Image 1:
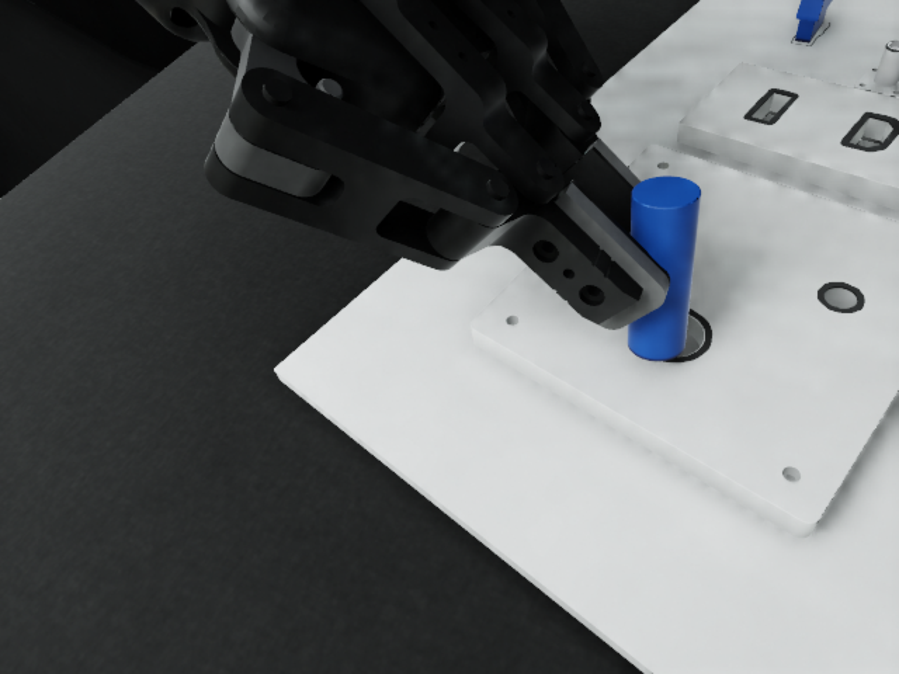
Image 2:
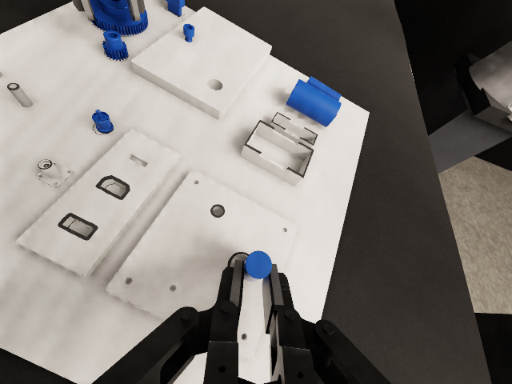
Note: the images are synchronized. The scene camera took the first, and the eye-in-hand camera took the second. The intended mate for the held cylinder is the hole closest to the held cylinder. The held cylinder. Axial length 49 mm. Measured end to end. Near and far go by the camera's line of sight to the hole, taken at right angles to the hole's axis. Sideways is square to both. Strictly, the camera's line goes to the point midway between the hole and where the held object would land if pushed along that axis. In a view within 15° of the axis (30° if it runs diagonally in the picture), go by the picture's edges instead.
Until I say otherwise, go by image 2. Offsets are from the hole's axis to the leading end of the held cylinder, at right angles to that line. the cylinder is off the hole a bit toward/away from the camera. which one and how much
away, 4.6 mm
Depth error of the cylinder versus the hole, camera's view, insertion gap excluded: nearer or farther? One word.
farther
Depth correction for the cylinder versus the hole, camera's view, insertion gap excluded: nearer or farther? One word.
nearer
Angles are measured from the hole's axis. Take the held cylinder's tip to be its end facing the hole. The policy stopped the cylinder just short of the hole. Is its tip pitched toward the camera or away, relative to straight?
Its tip is pitched away from the camera.
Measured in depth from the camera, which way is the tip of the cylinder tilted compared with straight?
Away from the camera
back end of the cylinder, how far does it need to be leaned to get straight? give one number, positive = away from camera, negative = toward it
+10°
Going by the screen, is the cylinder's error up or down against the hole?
The error is down on the screen.
